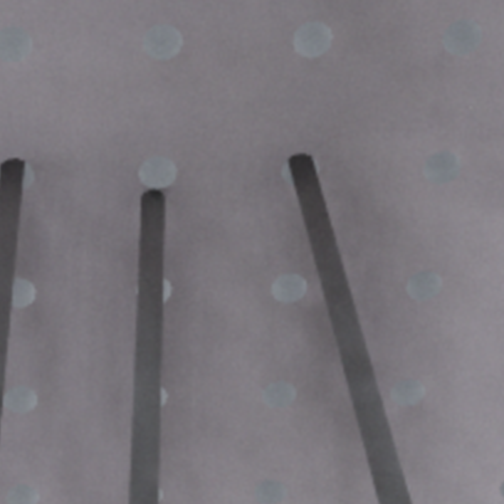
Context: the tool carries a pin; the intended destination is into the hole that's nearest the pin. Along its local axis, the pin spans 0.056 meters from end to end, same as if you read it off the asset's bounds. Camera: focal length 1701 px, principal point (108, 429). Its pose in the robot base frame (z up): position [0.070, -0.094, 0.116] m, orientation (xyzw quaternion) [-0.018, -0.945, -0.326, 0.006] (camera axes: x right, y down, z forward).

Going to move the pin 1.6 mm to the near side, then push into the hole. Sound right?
No. Swing the pin's rear end 3.5° right, pivoting on its leading end. Then make that move, and slide it straight in.
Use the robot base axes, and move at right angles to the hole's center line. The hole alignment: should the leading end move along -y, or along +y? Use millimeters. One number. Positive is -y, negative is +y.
1.6
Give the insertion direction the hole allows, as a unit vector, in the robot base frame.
[0.00, 0.00, -1.00]
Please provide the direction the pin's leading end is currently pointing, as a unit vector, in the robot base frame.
[-0.06, -0.02, -1.00]
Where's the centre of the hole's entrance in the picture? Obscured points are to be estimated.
(157, 172)
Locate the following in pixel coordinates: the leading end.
(153, 195)
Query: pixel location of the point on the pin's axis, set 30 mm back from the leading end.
(144, 477)
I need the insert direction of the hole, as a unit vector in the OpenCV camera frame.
[-0.02, -0.62, 0.79]
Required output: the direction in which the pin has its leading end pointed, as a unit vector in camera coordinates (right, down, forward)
[0.04, -0.63, 0.77]
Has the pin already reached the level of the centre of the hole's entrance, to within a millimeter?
Yes
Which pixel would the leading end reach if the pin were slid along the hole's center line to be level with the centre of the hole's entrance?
(152, 192)
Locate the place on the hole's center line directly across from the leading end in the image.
(158, 175)
